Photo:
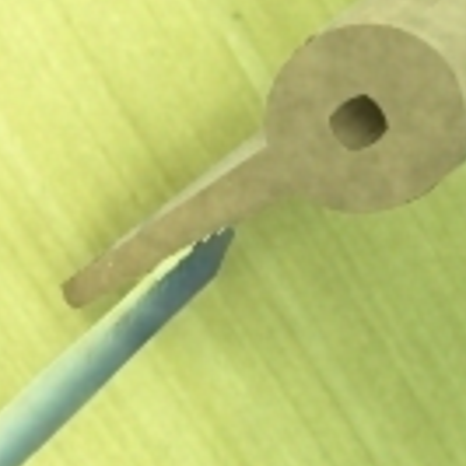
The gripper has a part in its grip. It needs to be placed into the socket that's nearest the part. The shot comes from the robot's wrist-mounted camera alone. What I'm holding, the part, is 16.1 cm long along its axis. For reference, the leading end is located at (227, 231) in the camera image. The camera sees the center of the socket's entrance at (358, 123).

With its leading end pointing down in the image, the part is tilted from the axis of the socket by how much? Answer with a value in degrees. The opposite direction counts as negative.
-5
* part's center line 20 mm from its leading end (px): (106, 347)
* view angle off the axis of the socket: 41°
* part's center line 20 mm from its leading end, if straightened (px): (94, 337)
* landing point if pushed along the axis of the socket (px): (361, 126)
